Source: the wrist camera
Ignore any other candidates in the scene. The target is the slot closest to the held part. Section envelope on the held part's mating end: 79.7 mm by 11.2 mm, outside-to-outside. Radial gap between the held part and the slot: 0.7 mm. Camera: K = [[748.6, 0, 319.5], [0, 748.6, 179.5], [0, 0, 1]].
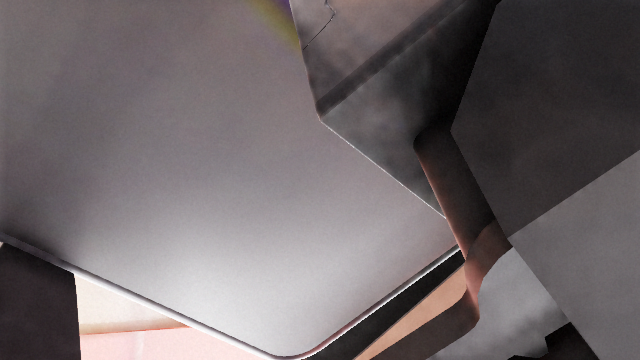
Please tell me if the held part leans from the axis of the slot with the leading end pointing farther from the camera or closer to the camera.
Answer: Farther
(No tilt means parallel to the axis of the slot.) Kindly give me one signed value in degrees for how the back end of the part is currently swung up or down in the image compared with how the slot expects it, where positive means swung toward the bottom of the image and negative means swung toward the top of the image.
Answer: -3°
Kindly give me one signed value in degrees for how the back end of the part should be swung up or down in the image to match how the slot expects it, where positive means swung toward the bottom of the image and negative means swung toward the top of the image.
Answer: +3°
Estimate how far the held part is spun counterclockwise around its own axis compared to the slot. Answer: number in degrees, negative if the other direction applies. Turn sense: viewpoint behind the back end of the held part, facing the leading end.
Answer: -3
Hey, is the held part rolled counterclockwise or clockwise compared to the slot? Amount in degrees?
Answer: Clockwise, 3 degrees
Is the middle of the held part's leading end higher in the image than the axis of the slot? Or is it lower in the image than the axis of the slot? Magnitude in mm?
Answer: 0.0 mm
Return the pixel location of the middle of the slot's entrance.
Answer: (411, 283)
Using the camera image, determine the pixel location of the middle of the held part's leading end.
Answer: (399, 277)
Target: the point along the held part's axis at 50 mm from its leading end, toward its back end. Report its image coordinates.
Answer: (265, 191)
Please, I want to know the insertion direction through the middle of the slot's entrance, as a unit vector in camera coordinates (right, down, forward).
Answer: [0.71, 0.42, 0.57]
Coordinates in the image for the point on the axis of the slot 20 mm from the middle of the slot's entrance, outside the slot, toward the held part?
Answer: (359, 256)
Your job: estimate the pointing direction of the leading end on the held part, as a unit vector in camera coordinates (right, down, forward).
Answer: [0.65, 0.45, 0.61]
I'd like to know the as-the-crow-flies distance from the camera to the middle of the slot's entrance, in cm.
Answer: 19.9 cm
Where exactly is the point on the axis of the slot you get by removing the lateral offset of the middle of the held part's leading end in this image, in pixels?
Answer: (399, 277)
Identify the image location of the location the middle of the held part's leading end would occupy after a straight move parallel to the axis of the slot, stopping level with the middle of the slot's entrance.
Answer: (411, 283)
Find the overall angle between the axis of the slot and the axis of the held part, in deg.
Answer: 5 degrees
